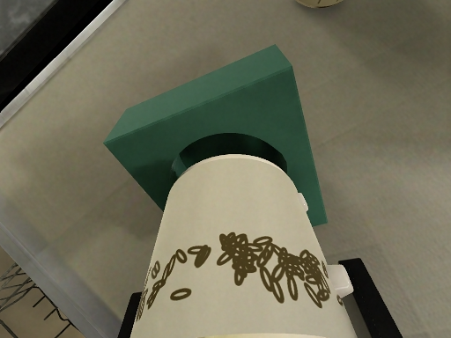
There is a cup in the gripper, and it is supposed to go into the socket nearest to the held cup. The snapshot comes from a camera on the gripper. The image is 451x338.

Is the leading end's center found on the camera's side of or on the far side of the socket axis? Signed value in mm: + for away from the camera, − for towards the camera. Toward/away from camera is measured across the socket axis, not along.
-5
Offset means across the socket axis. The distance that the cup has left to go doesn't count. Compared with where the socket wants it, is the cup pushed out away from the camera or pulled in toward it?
Pulled in
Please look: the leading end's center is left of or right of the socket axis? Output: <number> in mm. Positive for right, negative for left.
+1
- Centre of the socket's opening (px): (229, 183)
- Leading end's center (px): (232, 198)
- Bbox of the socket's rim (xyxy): [169, 132, 287, 221]
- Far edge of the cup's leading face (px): (233, 232)
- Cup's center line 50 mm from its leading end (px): (239, 308)
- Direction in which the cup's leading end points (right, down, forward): [-0.03, -0.66, 0.75]
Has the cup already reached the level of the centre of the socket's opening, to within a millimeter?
No
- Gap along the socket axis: 17 mm
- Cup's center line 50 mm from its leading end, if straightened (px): (238, 306)
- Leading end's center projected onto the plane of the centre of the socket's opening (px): (230, 176)
